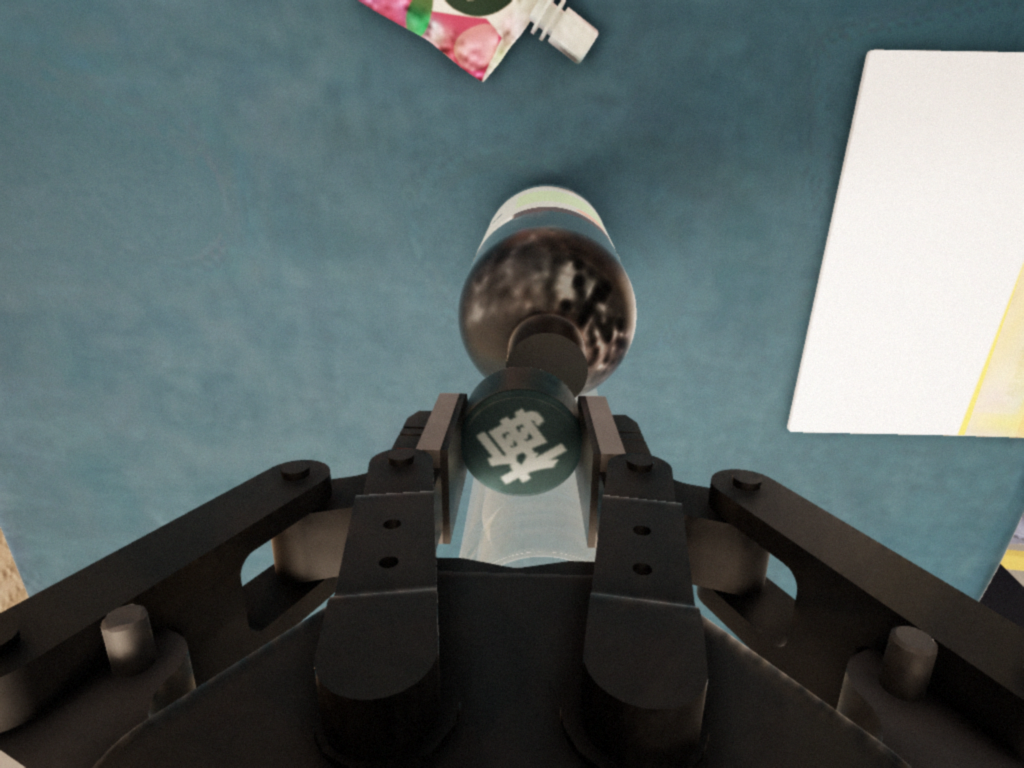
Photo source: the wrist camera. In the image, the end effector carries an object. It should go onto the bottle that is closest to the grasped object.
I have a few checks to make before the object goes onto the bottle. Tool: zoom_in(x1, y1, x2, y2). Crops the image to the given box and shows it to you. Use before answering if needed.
zoom_in(420, 260, 660, 500)
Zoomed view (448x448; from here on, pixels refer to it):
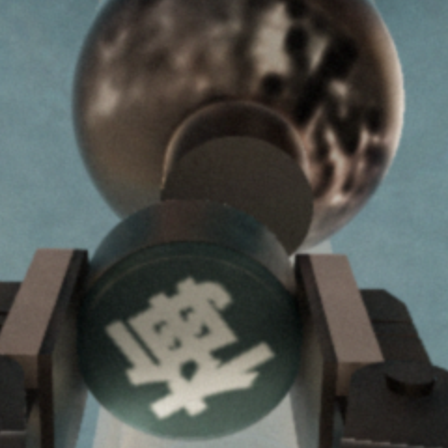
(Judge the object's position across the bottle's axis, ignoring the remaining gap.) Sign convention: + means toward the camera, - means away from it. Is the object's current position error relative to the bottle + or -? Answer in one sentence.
The error is -.
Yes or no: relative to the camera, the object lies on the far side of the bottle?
Yes
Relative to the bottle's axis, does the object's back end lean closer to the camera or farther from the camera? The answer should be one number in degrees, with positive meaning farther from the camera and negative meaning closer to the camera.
0
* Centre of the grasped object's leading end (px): (190, 295)
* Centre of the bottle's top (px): (236, 208)
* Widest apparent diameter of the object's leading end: 212 px
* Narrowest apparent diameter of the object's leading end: 187 px
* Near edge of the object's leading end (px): (192, 197)
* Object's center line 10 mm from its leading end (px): (189, 331)
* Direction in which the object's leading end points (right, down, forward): [0.03, -0.42, 0.91]
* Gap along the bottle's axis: 2.26 cm
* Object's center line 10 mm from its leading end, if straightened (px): (188, 330)
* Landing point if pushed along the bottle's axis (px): (195, 228)
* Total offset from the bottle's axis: 0.74 cm
